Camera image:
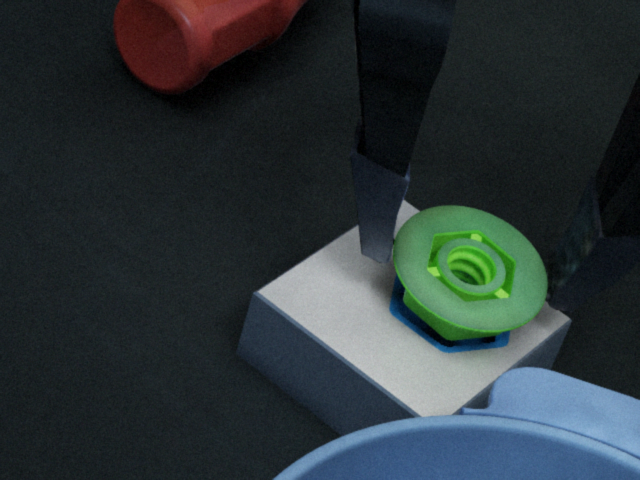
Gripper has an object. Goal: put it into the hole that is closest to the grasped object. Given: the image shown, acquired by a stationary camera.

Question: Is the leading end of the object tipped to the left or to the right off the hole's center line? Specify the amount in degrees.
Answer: 4 deg left

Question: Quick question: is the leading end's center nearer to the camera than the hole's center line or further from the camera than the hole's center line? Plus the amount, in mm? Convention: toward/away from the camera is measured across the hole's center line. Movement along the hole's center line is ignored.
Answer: 0.2 mm nearer

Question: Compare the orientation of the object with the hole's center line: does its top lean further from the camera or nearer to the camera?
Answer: Nearer

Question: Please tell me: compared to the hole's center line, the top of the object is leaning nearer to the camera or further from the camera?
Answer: Nearer

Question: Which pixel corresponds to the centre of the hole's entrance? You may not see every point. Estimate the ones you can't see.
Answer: x=452, y=305

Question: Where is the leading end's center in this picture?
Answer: x=455, y=297

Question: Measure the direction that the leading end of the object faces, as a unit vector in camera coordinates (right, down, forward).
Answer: [-0.26, 0.64, 0.72]

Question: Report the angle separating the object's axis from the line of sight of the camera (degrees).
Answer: 44

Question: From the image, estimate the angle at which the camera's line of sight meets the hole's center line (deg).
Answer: 49

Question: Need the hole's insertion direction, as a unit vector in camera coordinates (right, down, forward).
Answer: [-0.23, 0.73, 0.65]

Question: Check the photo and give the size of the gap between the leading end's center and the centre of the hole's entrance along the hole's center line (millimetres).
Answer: 2.9

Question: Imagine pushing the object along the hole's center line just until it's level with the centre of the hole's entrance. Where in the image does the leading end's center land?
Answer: x=452, y=306

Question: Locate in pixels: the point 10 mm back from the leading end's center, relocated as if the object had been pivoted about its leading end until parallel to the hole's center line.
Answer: x=467, y=266
